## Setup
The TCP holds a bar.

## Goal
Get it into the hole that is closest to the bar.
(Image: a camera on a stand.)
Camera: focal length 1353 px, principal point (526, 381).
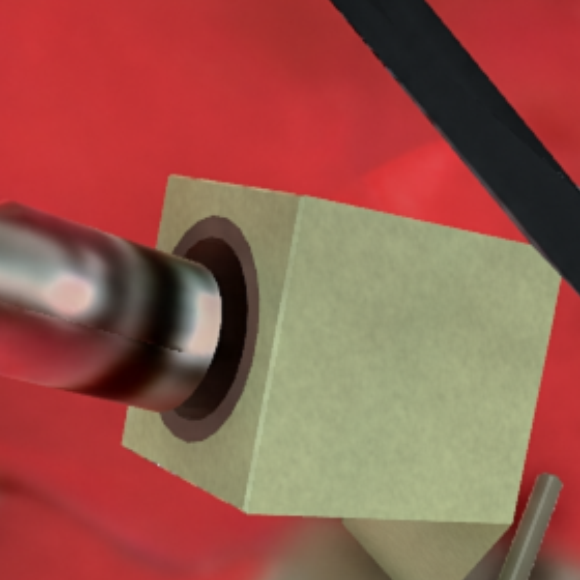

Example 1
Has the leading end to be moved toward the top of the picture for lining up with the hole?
Yes

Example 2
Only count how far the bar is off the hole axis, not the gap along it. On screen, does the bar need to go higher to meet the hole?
Yes

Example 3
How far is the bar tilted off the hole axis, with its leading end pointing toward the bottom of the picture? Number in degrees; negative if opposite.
7

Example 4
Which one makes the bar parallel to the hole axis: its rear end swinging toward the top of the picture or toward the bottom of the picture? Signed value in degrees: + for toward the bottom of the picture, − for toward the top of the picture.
7

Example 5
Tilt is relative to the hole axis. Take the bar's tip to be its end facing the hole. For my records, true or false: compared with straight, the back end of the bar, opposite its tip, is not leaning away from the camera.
True

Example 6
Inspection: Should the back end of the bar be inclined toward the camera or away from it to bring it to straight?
The back end should be inclined 5° away from the camera.

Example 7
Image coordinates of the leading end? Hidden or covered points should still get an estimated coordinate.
(174, 336)

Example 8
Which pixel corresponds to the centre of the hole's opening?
(200, 328)

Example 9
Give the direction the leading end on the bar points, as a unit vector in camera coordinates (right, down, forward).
[0.66, 0.22, 0.72]

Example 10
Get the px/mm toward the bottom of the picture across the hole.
6.7

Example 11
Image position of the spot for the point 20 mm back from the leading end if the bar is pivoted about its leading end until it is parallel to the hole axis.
(41, 319)
